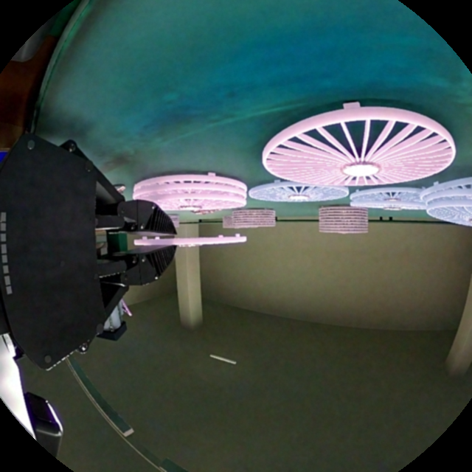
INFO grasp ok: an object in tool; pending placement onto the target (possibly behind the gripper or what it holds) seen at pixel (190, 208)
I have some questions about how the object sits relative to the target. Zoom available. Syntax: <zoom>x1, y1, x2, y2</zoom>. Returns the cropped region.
<zoom>120, 140, 280, 300</zoom>
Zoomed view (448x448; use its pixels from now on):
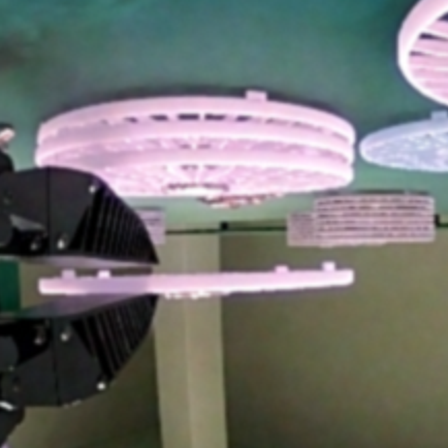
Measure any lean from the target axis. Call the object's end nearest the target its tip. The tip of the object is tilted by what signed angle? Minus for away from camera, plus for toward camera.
-3.4°
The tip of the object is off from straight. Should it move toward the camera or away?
toward
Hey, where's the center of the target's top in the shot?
[195, 192]
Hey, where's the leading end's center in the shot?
[195, 267]
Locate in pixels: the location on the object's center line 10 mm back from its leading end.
[196, 289]
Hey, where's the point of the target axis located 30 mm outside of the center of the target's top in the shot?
[196, 258]
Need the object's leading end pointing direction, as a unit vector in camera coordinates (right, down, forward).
[-0.03, -1.00, 0.00]
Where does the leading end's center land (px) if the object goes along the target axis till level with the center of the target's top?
[194, 192]
